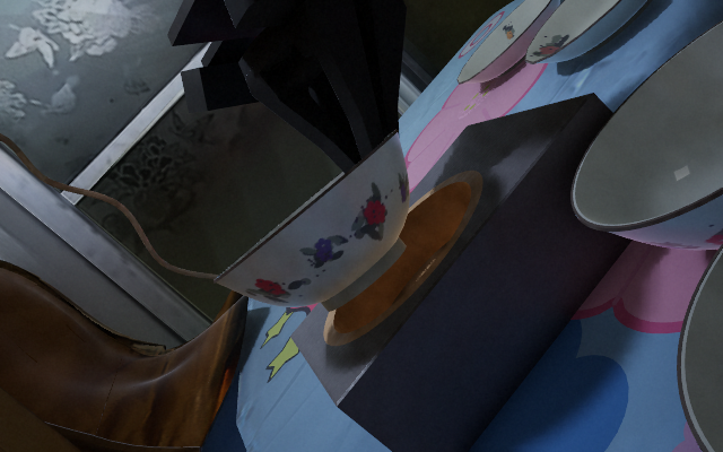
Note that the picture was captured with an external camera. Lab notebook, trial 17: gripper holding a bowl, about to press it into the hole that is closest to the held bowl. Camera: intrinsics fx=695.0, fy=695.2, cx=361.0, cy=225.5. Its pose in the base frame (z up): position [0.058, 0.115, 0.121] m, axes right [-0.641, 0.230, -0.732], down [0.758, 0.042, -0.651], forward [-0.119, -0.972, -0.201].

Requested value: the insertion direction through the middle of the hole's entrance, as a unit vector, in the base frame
[0.00, 0.00, -1.00]
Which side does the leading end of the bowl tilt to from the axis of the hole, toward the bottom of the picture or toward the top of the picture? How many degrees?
9 deg down
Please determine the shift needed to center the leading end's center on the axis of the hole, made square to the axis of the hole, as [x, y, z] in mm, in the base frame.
[-15.9, -4.9, 0.0]
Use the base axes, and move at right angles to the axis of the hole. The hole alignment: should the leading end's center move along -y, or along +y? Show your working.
Move toward the bottom of the picture ≈ -15.3 mm, along [1.00, -0.10, 0.00]
Move to the far side ≈ 6.5 mm, along [-0.10, -1.00, 0.00]
y: -15.3 × -0.1 + 6.5 × -1.0 = -5.0 mm
So: -y
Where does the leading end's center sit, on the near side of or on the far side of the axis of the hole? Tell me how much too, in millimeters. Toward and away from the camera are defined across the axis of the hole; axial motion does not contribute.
6.5 mm to the near side
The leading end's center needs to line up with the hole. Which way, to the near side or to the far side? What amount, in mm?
6.5 mm to the far side
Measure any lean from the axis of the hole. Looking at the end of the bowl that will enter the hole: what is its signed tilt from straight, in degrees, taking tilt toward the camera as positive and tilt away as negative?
6°
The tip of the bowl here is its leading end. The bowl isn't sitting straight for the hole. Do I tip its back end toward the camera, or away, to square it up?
Toward
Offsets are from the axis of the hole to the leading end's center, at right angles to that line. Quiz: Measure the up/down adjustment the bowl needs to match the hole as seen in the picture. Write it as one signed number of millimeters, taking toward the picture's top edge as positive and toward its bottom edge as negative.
+15.3 mm
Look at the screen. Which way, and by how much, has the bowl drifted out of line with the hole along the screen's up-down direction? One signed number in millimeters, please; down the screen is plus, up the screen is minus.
+15.3 mm
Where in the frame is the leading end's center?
(366, 277)
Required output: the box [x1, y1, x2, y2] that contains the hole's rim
[333, 181, 470, 333]
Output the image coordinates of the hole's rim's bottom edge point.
(334, 328)
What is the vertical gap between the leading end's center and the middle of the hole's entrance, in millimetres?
5.8
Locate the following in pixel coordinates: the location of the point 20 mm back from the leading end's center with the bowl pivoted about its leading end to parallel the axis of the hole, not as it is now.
(328, 244)
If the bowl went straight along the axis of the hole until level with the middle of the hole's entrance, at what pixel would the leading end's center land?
(377, 287)
